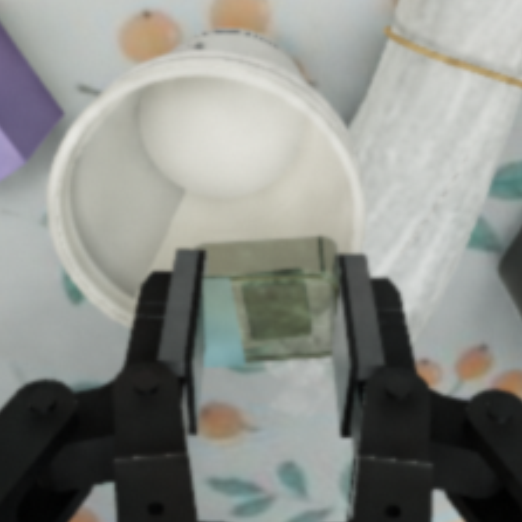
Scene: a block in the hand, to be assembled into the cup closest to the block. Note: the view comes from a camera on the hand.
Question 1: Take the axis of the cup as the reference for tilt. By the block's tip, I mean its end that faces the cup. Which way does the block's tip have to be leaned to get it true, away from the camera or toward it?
Away
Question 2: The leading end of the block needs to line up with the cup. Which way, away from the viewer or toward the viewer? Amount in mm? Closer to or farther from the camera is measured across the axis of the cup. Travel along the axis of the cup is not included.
toward, 12 mm
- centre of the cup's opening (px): (205, 222)
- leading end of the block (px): (268, 281)
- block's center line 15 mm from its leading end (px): (268, 323)
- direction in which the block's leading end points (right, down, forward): [-0.05, -0.49, 0.87]
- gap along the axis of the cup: 4 mm
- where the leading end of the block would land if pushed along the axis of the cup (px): (268, 272)
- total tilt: 10 degrees
